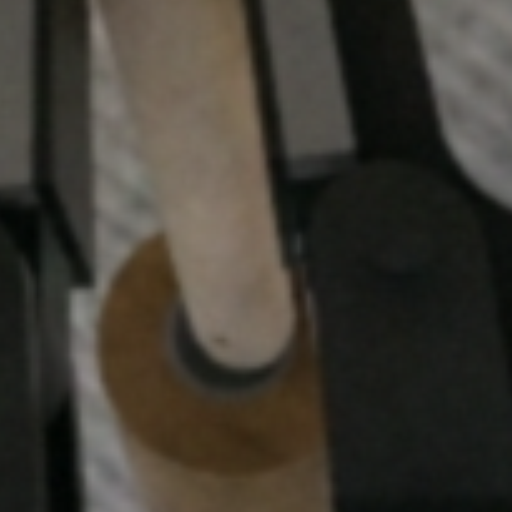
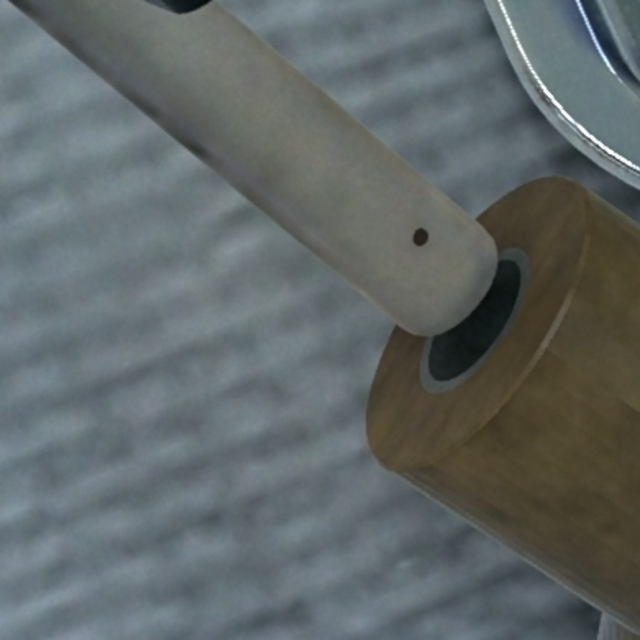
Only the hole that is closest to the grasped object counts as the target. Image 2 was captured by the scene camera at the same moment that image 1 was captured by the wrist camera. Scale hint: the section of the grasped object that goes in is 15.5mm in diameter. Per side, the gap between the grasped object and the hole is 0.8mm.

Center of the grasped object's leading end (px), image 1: (243, 319)
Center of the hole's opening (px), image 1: (229, 333)
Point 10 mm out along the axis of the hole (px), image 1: (222, 299)
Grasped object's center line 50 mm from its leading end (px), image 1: (212, 180)
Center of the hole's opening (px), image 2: (474, 320)
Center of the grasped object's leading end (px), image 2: (458, 291)
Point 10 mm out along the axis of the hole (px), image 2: (410, 277)
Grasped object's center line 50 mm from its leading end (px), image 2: (172, 51)
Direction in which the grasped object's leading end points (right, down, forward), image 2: [0.66, 0.56, 0.49]
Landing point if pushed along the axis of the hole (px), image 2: (478, 304)
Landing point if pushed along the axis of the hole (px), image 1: (245, 329)
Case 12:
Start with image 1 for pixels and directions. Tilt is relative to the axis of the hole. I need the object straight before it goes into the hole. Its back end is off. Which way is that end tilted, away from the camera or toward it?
Toward the camera.
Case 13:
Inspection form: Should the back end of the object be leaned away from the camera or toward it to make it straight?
The back end should be leaned 9° away from the camera.
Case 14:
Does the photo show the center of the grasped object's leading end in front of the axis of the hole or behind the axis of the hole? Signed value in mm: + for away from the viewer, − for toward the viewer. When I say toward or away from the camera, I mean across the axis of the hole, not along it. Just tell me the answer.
0.1
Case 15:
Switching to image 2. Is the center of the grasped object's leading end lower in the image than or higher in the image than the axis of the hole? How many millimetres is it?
Higher, 1.8 mm
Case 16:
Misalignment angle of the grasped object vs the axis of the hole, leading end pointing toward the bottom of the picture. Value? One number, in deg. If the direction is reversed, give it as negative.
5
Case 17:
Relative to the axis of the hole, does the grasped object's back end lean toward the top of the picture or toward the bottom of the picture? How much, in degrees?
Up, 5 degrees
